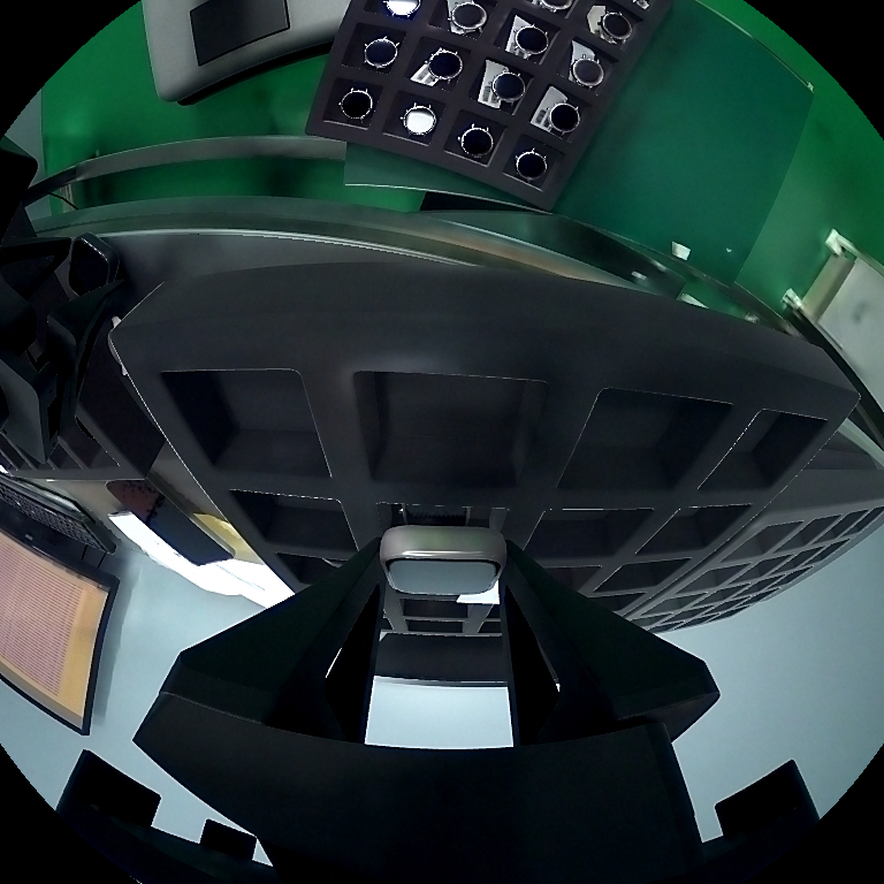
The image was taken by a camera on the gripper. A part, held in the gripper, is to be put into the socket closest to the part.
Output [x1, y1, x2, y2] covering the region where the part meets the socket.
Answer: [250, 300, 630, 680]
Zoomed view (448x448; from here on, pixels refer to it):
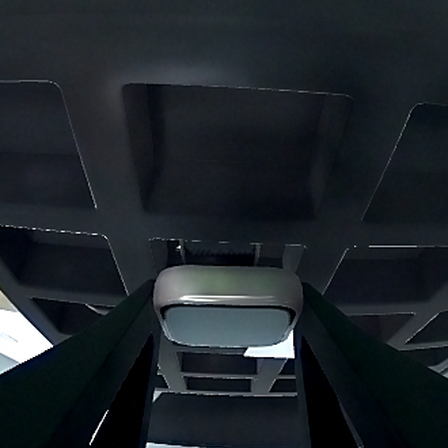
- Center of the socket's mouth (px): [233, 165]
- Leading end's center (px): [228, 291]
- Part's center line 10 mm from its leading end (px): [227, 325]
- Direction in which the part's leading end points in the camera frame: [0.02, -0.79, 0.61]
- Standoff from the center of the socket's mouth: 3.34 cm
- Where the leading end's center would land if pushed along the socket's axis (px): [231, 195]
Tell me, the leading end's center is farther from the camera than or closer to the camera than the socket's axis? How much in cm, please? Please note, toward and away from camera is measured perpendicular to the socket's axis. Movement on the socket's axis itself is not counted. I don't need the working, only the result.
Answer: 1.48 cm farther
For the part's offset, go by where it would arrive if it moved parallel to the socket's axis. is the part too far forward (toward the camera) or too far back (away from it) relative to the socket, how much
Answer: too far back, 14.8 mm
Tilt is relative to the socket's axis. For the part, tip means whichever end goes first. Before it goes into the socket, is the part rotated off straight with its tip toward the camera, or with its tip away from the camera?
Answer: It's rotated with its tip toward the camera.
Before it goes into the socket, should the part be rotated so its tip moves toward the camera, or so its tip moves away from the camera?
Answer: It should be rotated so its tip moves away from the camera.
